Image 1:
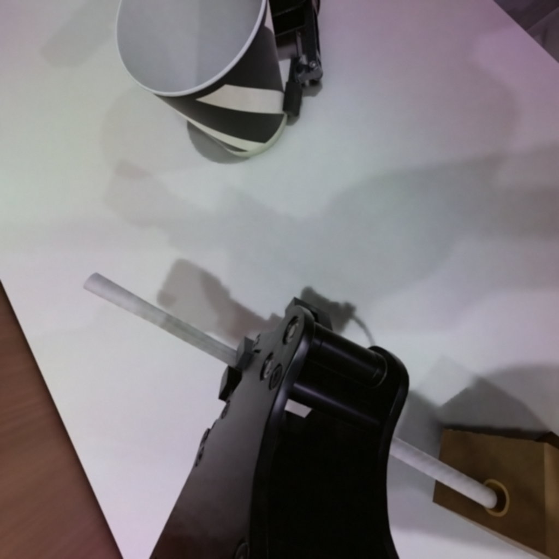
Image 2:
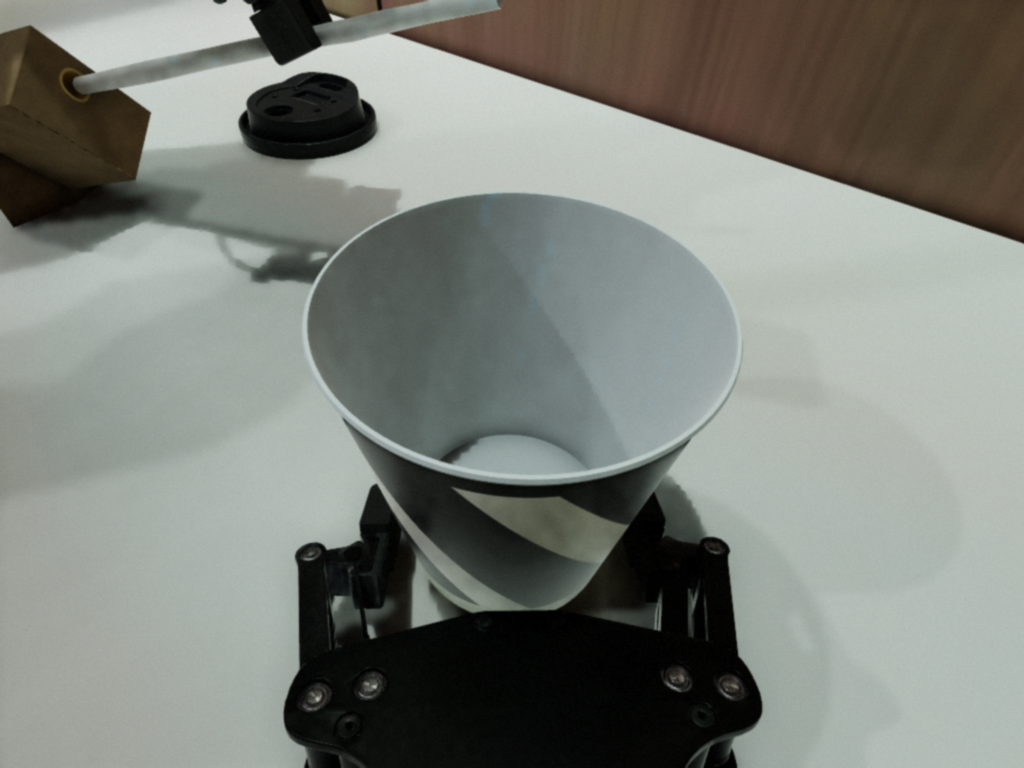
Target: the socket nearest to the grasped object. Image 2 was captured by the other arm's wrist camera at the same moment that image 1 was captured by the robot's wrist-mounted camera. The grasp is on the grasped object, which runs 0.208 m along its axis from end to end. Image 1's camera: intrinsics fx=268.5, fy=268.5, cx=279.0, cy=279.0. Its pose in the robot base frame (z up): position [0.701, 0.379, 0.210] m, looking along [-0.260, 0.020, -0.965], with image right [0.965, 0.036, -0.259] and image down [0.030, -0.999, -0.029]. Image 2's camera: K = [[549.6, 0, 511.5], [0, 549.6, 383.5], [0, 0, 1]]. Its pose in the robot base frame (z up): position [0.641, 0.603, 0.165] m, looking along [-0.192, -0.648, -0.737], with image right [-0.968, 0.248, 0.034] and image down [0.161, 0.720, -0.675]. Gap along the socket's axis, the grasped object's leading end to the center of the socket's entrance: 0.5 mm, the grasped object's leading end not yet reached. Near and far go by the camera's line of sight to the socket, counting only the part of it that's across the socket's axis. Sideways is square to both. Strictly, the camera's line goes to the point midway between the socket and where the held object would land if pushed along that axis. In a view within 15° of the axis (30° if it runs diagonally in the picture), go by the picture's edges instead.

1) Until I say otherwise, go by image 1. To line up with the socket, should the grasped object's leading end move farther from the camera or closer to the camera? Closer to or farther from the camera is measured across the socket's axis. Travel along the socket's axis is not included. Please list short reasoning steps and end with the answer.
Image 1: leading end at (489, 498), socket at (494, 497)
Image 2: leading end at (81, 85), socket at (75, 85)
Let g be the gap along the axis, d the offset away from image 1's camera, and s the offset downward in image 1
s ≈ 1.5 mm
In image 1 it looks 1.6 mm out along the axis: 0.68 g + 0.73 d = 1.6
In image 2 it looks 0.6 mm across the axis (down is positive): 0.84 d - 0.54 s = 0.6
Solving: g = 0.6 mm, d = 1.7 mm
Answer: closer
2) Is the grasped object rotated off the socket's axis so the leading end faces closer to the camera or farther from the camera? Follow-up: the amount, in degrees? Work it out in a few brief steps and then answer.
If it were straight, the grasped object would be seen about 44° from end-on
It's seen about 44° from end-on
Its back end leans 44 - 44 = 0°
Answer: 0°
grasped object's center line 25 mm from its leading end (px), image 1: (441, 472)
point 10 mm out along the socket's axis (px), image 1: (475, 486)
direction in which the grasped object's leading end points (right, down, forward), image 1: [0.88, 0.48, 0.01]
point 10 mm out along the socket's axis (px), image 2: (90, 81)
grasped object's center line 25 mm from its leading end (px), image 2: (120, 77)
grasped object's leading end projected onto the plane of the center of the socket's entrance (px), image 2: (80, 85)
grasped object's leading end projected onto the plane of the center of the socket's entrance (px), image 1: (490, 498)
